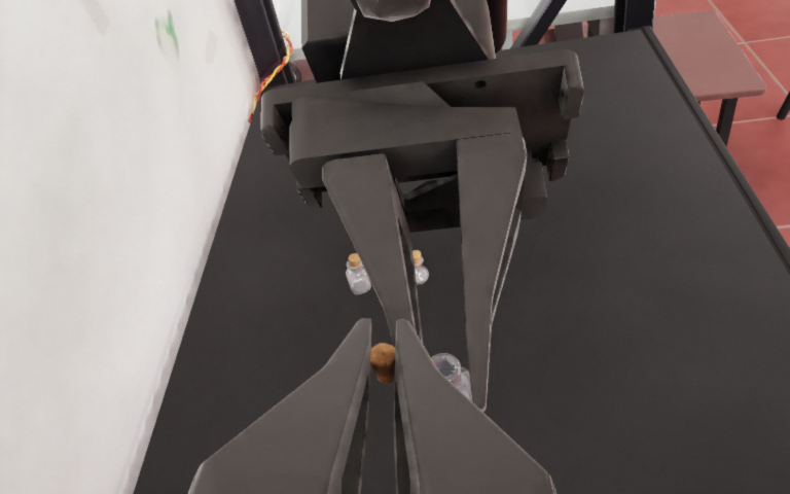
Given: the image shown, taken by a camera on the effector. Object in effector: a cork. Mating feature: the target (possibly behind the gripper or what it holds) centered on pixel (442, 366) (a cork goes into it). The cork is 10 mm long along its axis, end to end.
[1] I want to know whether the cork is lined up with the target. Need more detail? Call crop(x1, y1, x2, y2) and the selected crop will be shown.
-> crop(320, 310, 500, 490)
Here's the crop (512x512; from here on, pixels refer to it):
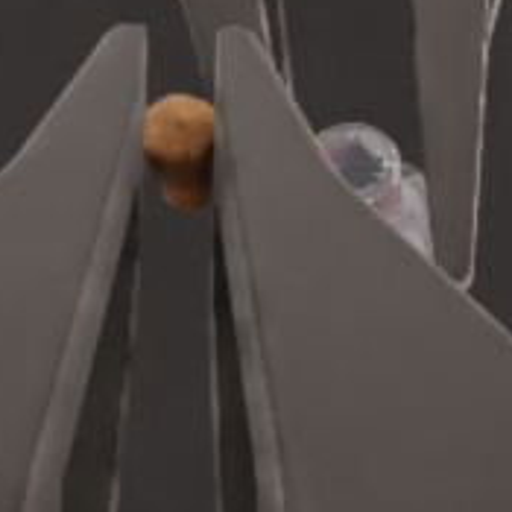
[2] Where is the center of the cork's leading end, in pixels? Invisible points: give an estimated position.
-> (193, 190)
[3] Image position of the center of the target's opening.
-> (349, 162)
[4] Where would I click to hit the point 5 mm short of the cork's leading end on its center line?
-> (184, 157)
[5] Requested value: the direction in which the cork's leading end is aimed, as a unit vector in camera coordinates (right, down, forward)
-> [0.15, 0.73, 0.67]
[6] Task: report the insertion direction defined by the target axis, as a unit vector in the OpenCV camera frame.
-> [0.16, 0.72, 0.67]
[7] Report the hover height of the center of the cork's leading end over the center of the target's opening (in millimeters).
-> 11.6 mm
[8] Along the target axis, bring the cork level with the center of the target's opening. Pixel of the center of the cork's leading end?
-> (212, 259)
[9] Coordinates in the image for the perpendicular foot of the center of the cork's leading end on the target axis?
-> (336, 90)
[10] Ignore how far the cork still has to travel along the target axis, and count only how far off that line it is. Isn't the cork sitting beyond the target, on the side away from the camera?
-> No
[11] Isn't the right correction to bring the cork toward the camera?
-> No
